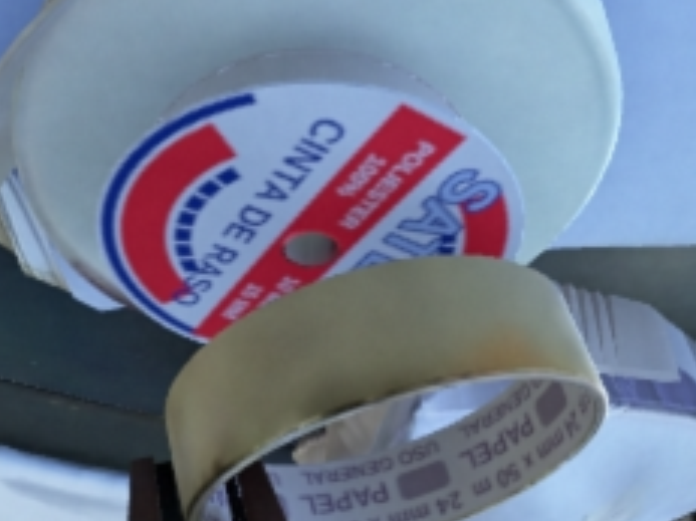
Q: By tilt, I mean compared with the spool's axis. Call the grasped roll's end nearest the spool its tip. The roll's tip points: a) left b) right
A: a
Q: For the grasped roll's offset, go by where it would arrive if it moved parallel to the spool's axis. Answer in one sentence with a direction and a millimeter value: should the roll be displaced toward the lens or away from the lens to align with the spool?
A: It should be displaced 18.8 mm toward the lens.
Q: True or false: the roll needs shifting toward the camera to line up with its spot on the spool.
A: True
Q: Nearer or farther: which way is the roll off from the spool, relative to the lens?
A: Farther
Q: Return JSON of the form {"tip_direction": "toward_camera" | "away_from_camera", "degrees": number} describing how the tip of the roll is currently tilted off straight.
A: {"tip_direction": "toward_camera", "degrees": 3}
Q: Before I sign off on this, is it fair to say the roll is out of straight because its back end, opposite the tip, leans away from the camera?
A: Yes
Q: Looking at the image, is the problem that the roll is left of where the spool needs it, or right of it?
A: It's right of it.
